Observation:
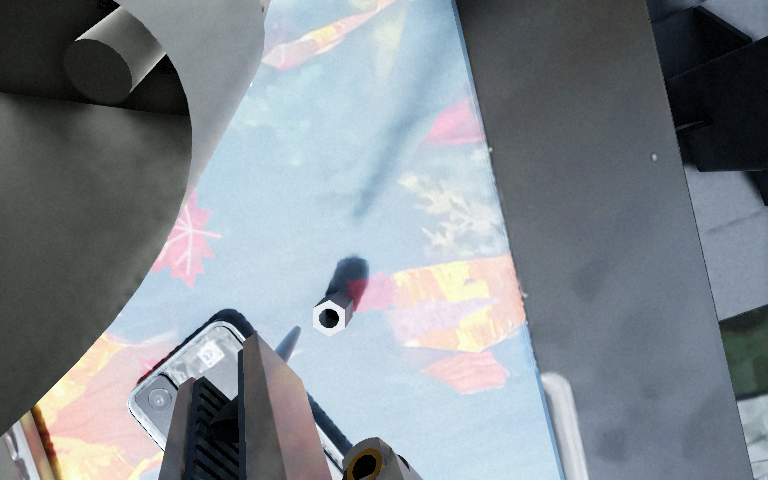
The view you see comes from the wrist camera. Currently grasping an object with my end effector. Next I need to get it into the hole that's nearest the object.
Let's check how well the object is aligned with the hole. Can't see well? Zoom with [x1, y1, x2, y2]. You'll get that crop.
[220, 280, 340, 400]
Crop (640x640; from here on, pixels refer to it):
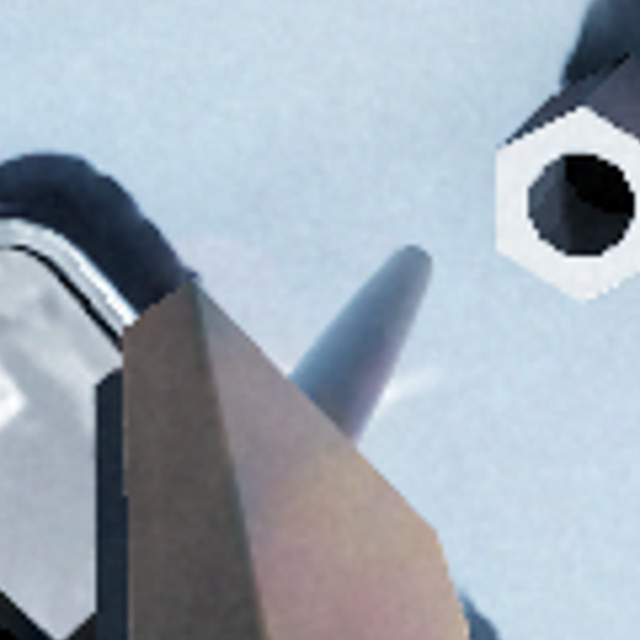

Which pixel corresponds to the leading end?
[410, 267]

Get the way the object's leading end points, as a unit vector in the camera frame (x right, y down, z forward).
[-0.02, -0.06, 1.00]

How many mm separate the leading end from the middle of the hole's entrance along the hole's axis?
23.4 mm

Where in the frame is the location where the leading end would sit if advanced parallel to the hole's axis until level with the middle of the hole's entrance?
[483, 192]

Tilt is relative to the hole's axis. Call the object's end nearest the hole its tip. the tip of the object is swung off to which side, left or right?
left

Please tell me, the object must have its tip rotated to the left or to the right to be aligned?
To the right.

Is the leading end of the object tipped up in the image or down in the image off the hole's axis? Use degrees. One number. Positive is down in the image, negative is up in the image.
3

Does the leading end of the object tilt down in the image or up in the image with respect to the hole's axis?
down

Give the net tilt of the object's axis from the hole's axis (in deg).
7

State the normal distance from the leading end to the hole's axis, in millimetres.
8.4
